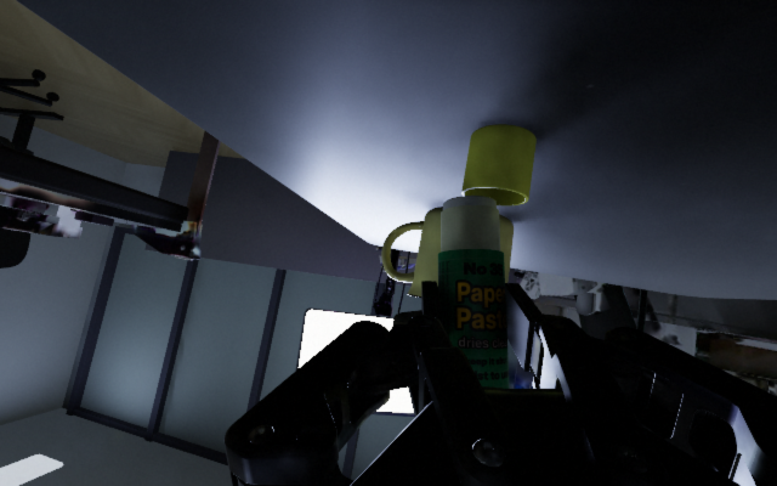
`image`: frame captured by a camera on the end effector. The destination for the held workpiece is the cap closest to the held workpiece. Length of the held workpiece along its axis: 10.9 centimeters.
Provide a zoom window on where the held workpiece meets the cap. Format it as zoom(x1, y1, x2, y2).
zoom(370, 110, 650, 390)
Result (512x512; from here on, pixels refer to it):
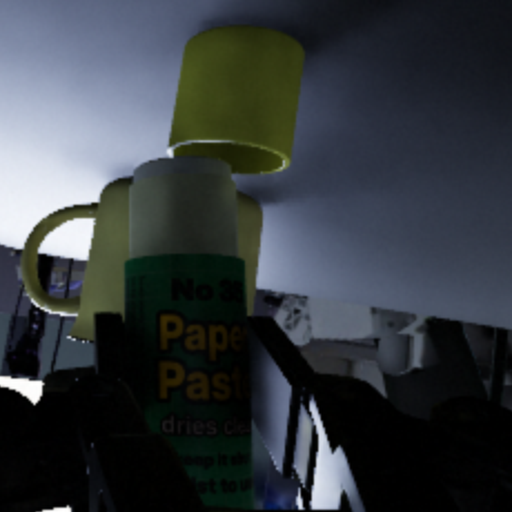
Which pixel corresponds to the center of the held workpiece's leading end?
[181, 169]
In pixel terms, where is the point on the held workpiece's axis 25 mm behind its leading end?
[183, 264]
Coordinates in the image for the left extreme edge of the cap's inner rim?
[172, 152]
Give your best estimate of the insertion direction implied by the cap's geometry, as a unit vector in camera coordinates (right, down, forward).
[0.17, -0.98, 0.11]
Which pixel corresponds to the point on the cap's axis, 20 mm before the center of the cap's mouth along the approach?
[216, 234]
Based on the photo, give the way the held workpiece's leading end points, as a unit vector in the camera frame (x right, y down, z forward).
[0.02, -0.98, 0.18]
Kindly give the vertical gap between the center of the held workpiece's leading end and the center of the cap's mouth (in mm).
4.0 mm
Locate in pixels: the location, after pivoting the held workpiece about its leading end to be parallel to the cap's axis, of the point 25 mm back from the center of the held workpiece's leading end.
[166, 263]
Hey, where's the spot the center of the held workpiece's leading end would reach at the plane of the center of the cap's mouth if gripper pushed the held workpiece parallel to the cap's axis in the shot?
[183, 154]
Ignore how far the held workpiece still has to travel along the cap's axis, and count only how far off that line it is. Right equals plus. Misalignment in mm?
-11.0 mm
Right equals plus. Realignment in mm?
11.0 mm
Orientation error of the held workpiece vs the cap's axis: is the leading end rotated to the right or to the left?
Left
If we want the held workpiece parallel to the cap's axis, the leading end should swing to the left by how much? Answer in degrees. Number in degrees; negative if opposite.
-10
